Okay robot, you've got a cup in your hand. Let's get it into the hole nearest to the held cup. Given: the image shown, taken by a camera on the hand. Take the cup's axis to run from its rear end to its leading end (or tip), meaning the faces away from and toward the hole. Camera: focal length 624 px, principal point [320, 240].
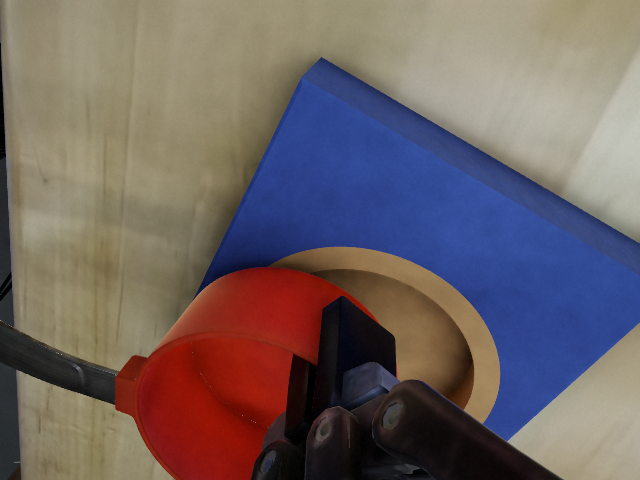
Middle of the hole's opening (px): [357, 365]
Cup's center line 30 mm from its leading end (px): [259, 425]
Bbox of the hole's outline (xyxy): [251, 269, 474, 446]
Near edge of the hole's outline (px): [394, 278]
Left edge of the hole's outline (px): [252, 324]
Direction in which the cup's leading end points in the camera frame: [0.24, -0.49, 0.84]
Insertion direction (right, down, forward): [0.25, -0.49, 0.83]
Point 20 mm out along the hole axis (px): [344, 410]
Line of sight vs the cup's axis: 44°
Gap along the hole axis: 3 mm
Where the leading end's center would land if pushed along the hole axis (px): [292, 349]
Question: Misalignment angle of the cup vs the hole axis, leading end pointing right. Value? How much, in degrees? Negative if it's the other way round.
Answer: -1
